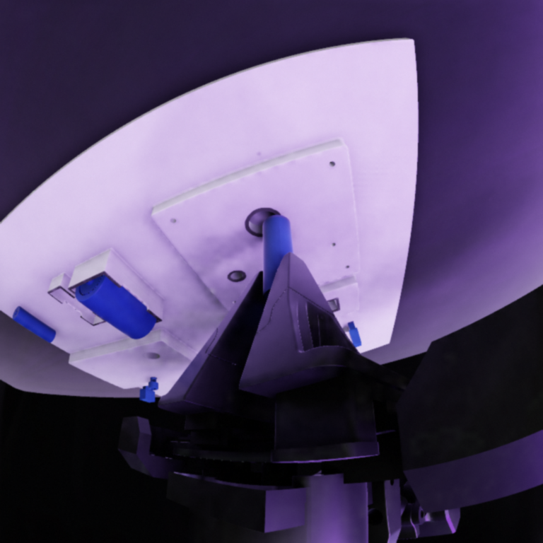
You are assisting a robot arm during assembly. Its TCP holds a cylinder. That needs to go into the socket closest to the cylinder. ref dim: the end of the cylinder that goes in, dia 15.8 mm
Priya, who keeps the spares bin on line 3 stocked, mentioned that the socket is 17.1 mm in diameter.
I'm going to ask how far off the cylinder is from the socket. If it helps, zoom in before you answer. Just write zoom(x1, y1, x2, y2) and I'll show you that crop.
zoom(220, 170, 320, 270)
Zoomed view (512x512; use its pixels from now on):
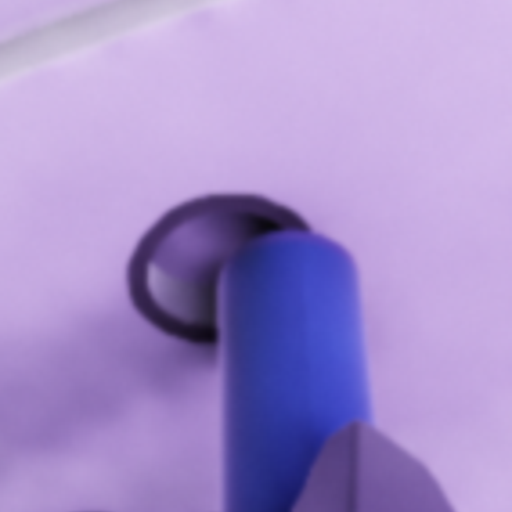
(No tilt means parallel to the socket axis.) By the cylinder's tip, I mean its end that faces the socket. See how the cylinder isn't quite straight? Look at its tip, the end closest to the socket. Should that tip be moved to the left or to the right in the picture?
Left
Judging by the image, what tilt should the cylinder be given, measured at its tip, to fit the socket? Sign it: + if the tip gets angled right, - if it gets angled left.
-7°
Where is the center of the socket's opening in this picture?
(223, 271)
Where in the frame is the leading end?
(289, 281)
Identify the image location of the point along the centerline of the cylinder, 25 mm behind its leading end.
(300, 448)
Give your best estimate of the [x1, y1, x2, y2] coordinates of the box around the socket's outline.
[147, 210, 298, 327]
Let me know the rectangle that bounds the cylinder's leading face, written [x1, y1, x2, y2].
[218, 227, 360, 333]
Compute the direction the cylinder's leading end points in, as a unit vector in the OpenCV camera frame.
[-0.03, -0.78, 0.63]
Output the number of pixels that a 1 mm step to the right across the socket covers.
8.9
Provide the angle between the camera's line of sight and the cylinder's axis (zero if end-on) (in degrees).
41°
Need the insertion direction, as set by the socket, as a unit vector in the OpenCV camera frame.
[-0.16, -0.76, 0.63]
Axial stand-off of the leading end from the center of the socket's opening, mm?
3.3 mm
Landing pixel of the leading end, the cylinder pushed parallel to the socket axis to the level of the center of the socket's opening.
(284, 263)
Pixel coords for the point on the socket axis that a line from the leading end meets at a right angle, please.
(227, 290)
